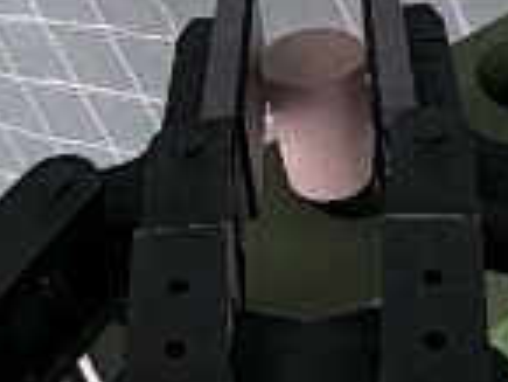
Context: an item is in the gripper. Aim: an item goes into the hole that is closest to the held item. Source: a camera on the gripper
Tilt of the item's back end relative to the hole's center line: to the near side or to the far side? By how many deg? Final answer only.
10° to the far side
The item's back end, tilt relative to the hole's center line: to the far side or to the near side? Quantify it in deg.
10° to the far side
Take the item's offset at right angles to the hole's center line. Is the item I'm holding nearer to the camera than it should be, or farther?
It's nearer than it should be.
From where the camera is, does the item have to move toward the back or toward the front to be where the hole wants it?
back
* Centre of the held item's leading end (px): [330, 174]
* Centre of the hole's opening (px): [355, 173]
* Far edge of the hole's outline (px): [348, 131]
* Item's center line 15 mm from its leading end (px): [320, 109]
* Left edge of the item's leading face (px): [289, 180]
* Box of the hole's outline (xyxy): [298, 131, 414, 219]
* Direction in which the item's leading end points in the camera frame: [0.16, 0.89, 0.44]
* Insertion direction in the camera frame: [0.15, 0.80, 0.58]
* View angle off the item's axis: 52°
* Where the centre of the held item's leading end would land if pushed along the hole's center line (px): [333, 188]
